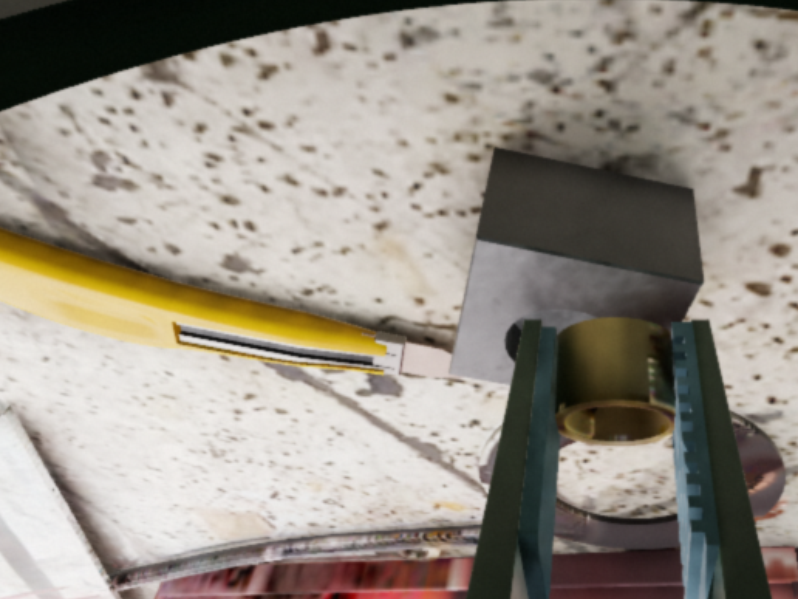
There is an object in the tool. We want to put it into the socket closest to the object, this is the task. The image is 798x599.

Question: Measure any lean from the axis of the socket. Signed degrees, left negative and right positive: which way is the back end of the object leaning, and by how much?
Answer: +2°
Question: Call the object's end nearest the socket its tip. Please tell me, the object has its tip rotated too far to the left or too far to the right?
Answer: Too far to the left.
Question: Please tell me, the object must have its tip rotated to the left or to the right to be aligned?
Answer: To the right.
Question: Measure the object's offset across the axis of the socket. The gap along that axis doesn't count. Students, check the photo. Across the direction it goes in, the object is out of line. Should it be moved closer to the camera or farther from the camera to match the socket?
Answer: Farther
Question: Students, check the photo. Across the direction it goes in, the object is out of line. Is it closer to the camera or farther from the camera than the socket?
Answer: Closer
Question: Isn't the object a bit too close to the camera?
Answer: Yes
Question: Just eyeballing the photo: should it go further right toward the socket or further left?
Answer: It should go further left.
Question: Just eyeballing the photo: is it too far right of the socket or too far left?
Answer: It's too far right.
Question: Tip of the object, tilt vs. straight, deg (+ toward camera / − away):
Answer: 12°
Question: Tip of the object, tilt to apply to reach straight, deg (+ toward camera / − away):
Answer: -12°
